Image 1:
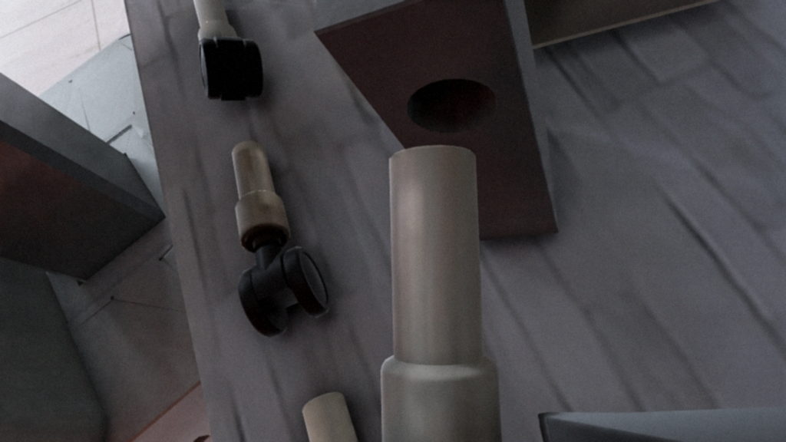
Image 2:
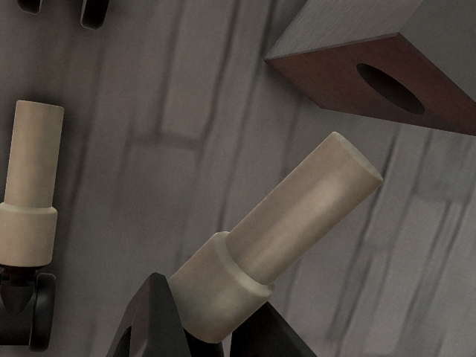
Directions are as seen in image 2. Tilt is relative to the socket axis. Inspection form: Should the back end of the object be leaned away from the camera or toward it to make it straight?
The back end should be leaned 13° toward the camera.
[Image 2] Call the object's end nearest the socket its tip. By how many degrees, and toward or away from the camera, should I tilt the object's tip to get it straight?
13 degrees, away from the camera.
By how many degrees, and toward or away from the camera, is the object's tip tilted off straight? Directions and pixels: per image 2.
13 degrees, toward the camera.
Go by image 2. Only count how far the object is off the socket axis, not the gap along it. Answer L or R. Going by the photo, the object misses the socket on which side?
R
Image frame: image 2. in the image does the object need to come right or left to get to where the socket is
left
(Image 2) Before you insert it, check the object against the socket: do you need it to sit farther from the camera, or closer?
Farther
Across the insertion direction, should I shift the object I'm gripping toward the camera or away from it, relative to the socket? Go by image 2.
I should shift it away from the camera.
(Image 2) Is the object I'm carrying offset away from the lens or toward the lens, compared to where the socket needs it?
It's offset toward the lens.
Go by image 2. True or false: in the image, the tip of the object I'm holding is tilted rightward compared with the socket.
True
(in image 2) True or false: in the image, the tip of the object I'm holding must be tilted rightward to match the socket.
False
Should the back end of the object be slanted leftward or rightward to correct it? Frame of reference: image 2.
It should be slanted rightward.
